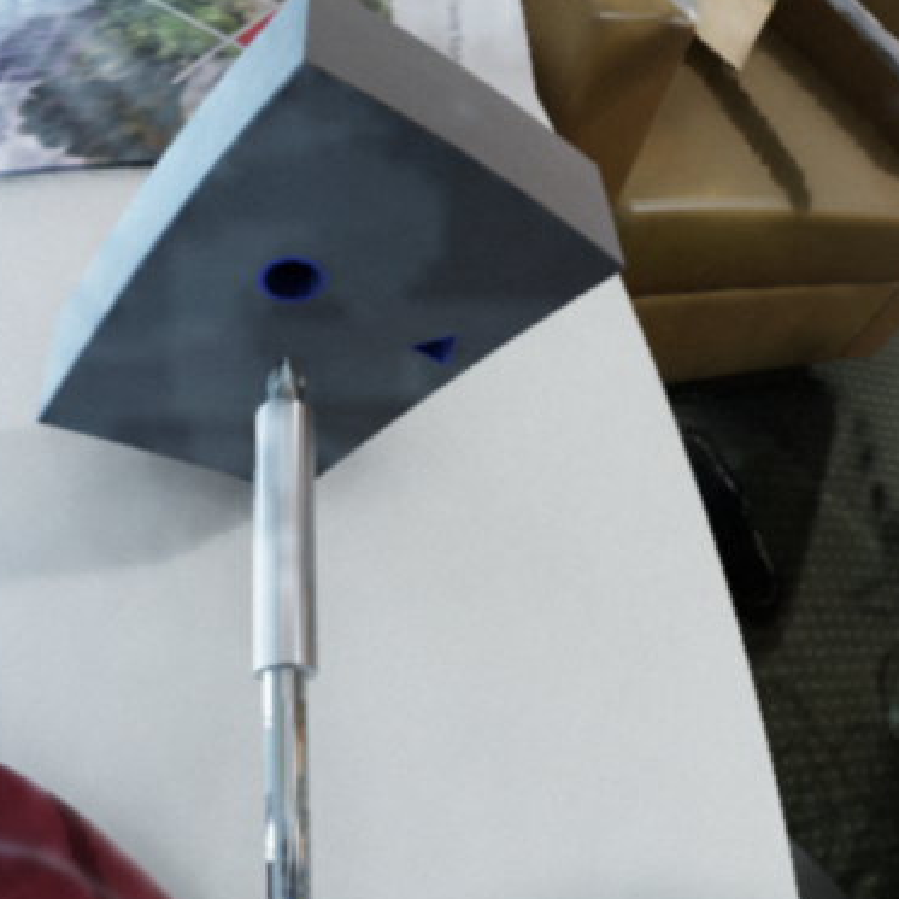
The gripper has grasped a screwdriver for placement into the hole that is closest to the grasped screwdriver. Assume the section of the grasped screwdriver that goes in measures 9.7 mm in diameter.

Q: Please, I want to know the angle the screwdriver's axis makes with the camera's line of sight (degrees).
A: 50.2

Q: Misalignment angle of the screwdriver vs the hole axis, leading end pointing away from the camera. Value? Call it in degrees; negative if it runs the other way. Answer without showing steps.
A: -0.6

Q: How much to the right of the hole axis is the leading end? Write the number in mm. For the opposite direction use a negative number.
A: 0

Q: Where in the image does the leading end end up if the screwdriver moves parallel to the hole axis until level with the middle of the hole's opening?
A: (289, 288)

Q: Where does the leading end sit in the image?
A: (286, 359)

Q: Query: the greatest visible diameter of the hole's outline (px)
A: 57

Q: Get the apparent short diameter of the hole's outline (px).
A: 38

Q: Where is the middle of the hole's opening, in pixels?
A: (291, 280)

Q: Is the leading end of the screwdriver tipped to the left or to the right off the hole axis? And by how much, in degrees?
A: 0.7° left

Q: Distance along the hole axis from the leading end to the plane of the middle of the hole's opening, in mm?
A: 18 mm

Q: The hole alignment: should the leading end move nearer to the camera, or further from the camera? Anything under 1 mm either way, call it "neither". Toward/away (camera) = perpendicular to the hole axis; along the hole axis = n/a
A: Nearer

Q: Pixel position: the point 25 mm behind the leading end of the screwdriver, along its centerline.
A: (284, 474)
